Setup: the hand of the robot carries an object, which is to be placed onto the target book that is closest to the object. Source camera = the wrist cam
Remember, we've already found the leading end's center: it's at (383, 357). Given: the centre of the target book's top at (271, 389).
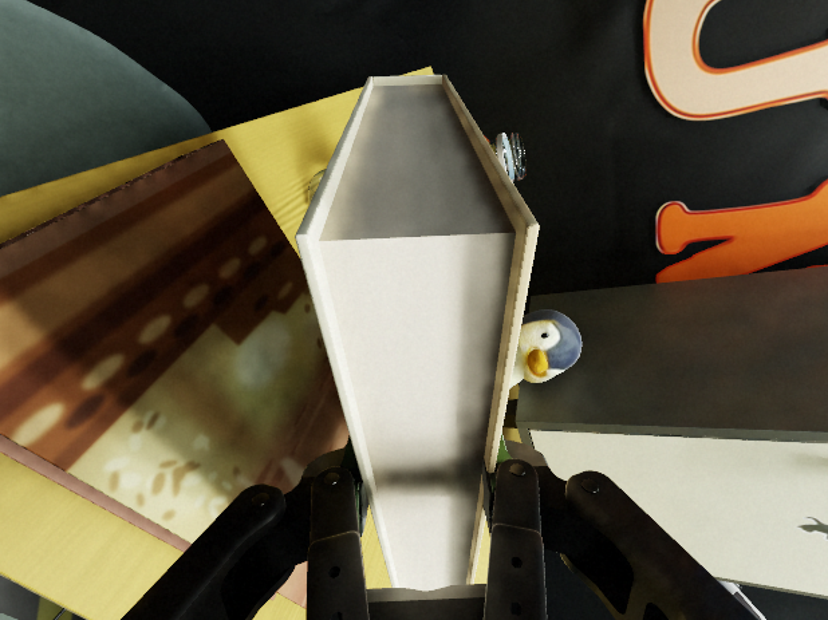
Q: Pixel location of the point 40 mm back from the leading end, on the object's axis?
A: (457, 353)
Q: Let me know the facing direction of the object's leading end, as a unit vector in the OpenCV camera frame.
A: [-1.00, 0.05, -0.03]
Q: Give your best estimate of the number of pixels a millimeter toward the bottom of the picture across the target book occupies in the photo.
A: 1.6
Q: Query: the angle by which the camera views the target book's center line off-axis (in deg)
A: 43 degrees
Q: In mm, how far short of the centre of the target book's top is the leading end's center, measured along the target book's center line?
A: 90 mm
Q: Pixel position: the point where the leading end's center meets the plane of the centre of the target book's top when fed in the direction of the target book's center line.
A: (262, 362)
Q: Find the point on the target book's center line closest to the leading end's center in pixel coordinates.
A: (392, 389)
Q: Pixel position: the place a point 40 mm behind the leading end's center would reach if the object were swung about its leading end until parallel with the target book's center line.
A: (453, 354)
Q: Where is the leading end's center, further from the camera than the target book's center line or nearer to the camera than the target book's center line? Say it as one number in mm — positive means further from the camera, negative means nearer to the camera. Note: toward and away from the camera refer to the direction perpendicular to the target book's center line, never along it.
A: -9
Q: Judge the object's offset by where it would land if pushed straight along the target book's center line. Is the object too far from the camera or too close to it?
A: Too close to the camera, by 9 mm.
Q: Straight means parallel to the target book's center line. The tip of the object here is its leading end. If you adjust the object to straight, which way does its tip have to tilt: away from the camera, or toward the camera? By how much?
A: Away from the camera, 26 degrees
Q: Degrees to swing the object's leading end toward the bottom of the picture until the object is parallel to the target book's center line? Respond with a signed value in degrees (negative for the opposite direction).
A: -2
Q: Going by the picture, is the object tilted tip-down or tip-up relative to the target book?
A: tip-down
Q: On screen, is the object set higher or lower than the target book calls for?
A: higher
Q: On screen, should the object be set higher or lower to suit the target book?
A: lower
